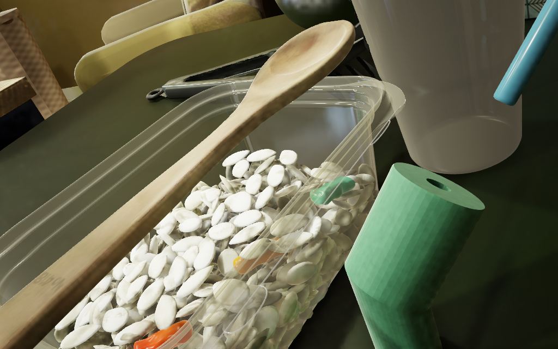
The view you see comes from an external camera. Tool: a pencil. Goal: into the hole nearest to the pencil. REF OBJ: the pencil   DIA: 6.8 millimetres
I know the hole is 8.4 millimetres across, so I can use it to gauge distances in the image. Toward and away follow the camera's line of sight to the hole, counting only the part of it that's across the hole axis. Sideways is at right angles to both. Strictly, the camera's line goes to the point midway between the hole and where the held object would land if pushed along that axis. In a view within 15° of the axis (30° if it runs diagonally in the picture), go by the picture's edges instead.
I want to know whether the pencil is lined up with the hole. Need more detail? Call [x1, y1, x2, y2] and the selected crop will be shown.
[288, 0, 558, 270]
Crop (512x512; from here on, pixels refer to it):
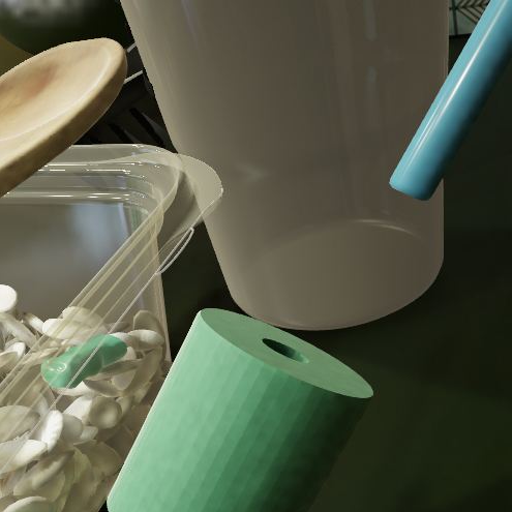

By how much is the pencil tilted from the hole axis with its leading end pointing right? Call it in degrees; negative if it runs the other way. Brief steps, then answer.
Leading end at (406, 194)
20 mm back along its center line: (475, 74)
If it were straight, that would be at (472, 73)
The difference has a component of 3.3 px right
At about 6.97 px/mm, that's 3.3 / 6.97 = 0.5 mm
Its rear end leans asin(0.5 / 20) = 1° that way, so its leading end points left
=> -1

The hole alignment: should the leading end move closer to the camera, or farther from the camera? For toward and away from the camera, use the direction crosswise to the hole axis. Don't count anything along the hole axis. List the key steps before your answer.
Leading end at (406, 194), hole at (285, 350)
Gap along the axis ≈ 30.5 mm
Pushed straight in, it lands at (316, 361)
Its miss has a component of 3.8 px farther from the camera
Scale that way ≈ 1.2 px/mm
Offset = 3.8 / 1.2 = 3.2 mm
=> Closer

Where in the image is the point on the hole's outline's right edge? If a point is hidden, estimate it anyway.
(308, 362)

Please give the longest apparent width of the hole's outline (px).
52 px

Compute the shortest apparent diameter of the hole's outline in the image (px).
10 px

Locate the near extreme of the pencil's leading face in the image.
(406, 195)

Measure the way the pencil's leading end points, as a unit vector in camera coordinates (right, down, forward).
[-0.38, 0.87, 0.33]
